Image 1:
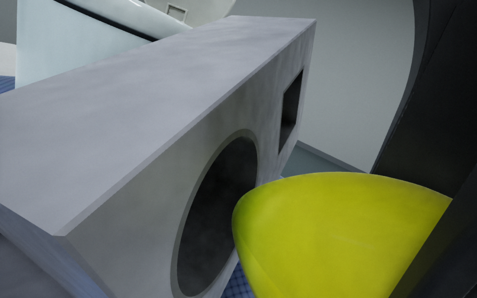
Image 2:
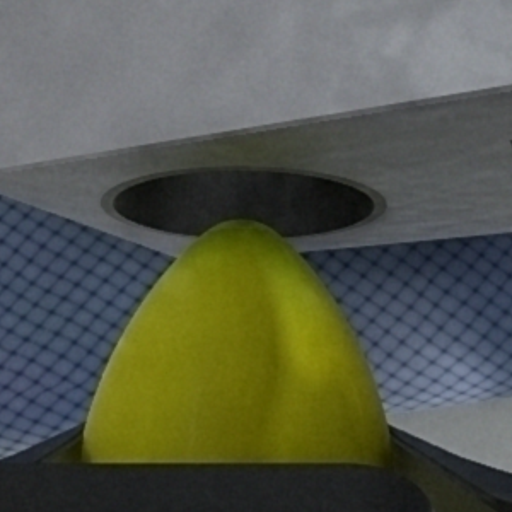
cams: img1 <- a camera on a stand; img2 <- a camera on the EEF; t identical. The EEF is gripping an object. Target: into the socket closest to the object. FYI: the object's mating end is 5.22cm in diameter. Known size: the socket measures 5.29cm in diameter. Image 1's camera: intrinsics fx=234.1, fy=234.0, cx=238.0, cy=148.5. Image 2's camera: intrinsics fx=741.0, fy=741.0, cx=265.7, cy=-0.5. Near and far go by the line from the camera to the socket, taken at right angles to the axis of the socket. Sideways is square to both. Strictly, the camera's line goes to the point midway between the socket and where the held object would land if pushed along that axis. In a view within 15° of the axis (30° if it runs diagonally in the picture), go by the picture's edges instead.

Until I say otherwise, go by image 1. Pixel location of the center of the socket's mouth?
(227, 212)
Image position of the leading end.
(236, 205)
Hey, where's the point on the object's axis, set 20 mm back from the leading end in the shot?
(293, 236)
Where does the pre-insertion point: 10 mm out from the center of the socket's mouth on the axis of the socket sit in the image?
(255, 222)
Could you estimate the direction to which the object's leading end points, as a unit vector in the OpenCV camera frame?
[-0.86, -0.39, 0.33]
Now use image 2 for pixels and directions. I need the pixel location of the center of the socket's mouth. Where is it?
(244, 209)
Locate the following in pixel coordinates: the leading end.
(242, 219)
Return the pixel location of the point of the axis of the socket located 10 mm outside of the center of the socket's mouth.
(243, 260)
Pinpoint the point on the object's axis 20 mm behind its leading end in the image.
(239, 330)
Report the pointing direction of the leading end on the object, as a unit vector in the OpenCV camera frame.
[0.02, -0.93, 0.37]
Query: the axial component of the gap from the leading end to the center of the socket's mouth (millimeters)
2.8
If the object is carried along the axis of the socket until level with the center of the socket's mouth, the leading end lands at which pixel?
(242, 205)
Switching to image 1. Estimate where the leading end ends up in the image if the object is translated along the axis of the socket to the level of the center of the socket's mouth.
(228, 203)
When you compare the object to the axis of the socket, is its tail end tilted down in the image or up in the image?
down
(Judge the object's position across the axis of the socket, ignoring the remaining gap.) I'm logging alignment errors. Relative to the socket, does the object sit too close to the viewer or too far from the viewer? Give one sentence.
It sits too close to the viewer.
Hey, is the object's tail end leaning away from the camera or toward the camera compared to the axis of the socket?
away
